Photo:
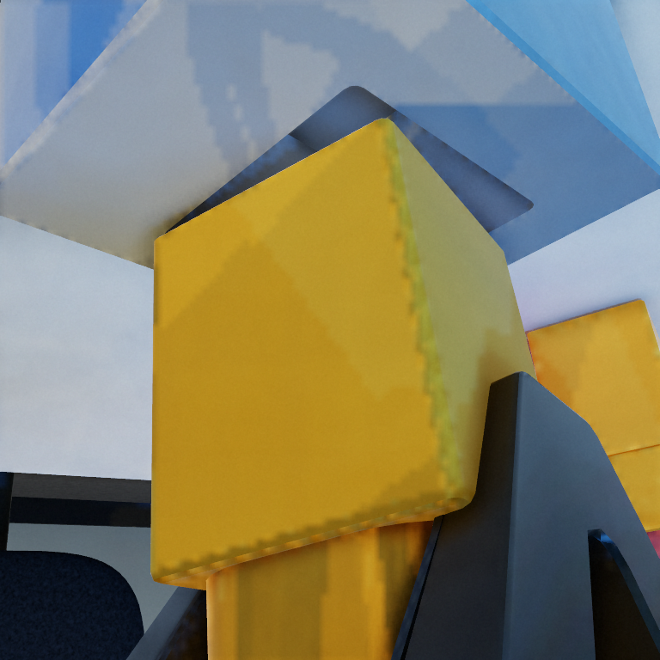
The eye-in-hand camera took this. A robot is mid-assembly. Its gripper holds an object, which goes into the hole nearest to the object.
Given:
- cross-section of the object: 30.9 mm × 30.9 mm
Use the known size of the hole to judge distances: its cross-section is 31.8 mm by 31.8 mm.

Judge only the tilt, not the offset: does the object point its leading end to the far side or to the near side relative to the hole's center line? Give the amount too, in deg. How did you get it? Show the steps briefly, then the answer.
Leading end at (337, 247)
30 mm back along its center line: (370, 491)
If it were straight, that would be at (365, 496)
The difference has a component of 3.6 px to the near side
At about 2.44 px/mm, that's 3.6 / 2.44 = 1.5 mm
Its rear end leans asin(1.5 / 30) = 3° that way, so its leading end points to the far side
Answer: 3° to the far side
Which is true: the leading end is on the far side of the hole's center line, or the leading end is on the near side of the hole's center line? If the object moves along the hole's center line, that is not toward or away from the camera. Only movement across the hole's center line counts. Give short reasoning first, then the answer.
Leading end at (337, 247), hole at (350, 220)
Gap along the axis ≈ 2.4 mm
Pushed straight in, it lands at (335, 229)
Its miss has a component of 7.0 px to the far side
Scale that way ≈ 4.71 px/mm
Offset = 7.0 / 4.71 = 1.5 mm
Answer: Far side
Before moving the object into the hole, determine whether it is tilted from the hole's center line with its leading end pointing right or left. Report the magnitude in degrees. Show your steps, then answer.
Leading end at (337, 247)
30 mm back along its center line: (370, 491)
If it were straight, that would be at (365, 496)
The difference has a component of 5.0 px right
At about 9.94 px/mm, that's 5.0 / 9.94 = 0.5 mm
Its rear end leans asin(0.5 / 30) = 1° that way, so its leading end points left
Answer: 1° left
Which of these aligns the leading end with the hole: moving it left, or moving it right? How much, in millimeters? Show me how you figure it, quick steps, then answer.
Leading end at (337, 247), hole at (350, 220)
Gap along the axis ≈ 2.4 mm
Pushed straight in, it lands at (335, 229)
Its miss has a component of 15.8 px left
Scale that way ≈ 8.38 px/mm
Offset = 15.8 / 8.38 = 1.9 mm
Answer: 1.9 mm right
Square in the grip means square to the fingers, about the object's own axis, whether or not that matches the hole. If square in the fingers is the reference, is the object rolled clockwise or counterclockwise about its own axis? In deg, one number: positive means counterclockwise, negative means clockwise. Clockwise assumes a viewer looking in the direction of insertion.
-12
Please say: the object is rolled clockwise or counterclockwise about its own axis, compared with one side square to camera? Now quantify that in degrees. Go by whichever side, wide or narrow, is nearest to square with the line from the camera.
28° counterclockwise
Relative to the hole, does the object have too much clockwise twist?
Yes.
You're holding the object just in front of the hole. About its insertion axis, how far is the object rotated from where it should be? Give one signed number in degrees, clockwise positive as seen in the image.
+13°
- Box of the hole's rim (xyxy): [160, 81, 538, 309]
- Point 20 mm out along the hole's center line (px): (369, 376)
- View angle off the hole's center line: 56°
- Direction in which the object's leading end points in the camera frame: [-0.10, -0.87, 0.49]
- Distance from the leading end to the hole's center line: 2.4 mm
